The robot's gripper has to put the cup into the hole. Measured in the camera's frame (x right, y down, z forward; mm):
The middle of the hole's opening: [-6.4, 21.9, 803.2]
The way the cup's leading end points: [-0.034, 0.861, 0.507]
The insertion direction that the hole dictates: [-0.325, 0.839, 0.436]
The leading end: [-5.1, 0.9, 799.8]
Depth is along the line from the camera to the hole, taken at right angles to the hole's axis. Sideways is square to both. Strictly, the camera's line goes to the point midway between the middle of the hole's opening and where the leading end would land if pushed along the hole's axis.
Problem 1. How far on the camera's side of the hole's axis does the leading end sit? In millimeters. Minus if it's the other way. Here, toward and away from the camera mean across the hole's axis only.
-5.7
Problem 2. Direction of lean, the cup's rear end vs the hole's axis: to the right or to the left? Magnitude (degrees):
left, 16°
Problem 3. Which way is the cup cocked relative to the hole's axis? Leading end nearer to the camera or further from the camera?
further
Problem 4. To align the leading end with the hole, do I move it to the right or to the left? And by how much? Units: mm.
right, 6.3 mm
